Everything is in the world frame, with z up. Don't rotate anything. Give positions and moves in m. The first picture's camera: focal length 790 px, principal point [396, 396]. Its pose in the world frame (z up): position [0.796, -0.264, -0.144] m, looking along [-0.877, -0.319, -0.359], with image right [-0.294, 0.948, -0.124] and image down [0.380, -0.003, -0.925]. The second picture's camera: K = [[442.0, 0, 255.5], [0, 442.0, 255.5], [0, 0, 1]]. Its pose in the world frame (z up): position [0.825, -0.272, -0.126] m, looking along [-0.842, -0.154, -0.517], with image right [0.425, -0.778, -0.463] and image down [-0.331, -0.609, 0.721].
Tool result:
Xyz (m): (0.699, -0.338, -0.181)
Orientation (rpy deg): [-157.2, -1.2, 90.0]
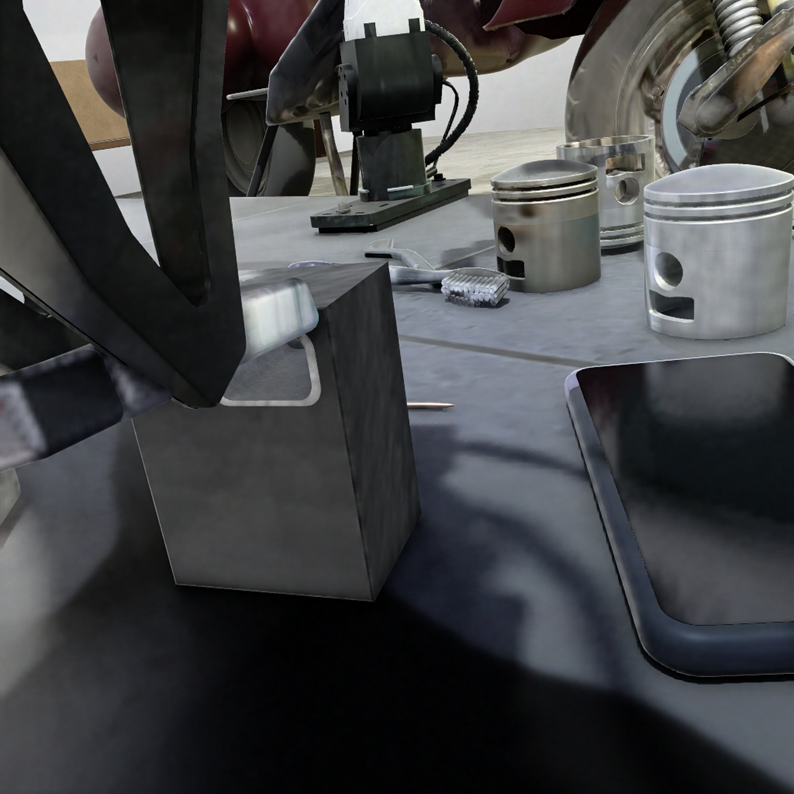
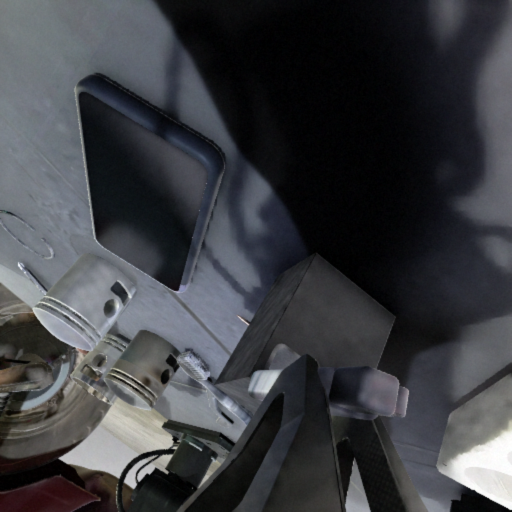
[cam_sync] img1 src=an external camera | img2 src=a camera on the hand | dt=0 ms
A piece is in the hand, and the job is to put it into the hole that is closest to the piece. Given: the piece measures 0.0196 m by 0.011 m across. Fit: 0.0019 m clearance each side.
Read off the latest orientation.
[-157.2, -1.2, 90.0]
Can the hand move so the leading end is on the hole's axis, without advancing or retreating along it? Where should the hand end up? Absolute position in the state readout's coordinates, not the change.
(0.699, -0.346, -0.194)
